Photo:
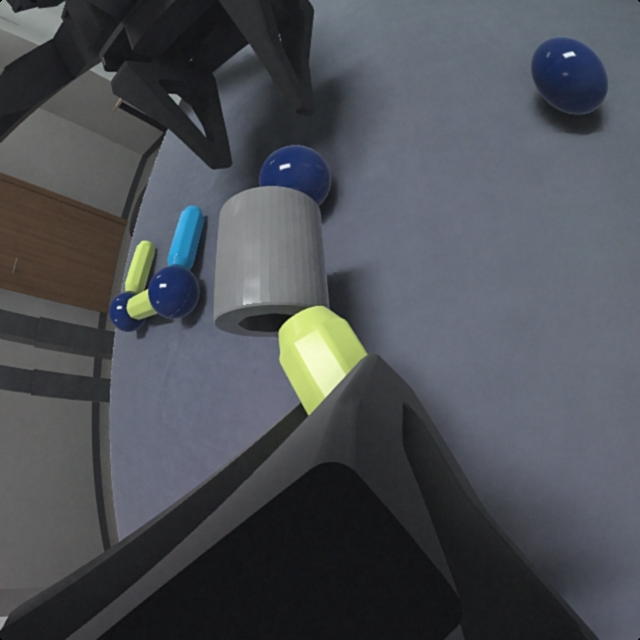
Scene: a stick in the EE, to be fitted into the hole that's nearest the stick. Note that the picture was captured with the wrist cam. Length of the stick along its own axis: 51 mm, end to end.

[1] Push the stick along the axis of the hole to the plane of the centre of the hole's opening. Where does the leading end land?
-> [301, 307]
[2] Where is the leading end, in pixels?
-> [302, 322]
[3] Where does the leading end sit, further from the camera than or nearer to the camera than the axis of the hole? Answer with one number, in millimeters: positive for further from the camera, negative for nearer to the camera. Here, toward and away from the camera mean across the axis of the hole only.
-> -14
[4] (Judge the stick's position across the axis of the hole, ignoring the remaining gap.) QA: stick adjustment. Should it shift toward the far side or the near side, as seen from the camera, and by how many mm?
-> Far side, 14 mm
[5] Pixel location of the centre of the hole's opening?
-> [272, 323]
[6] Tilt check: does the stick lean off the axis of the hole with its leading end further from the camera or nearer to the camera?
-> further
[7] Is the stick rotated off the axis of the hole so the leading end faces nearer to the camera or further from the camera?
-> further
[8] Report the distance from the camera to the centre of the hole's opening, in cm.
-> 9.1 cm
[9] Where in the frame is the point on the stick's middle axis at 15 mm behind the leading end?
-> [333, 373]
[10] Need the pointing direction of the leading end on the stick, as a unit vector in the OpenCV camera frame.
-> [-0.48, -0.80, 0.36]
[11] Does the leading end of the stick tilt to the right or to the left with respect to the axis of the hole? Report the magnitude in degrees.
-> left, 23.8°
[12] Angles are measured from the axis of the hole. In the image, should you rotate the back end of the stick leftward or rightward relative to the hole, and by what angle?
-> Leftward, 23.8°
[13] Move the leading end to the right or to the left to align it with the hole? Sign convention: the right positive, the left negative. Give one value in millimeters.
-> -8
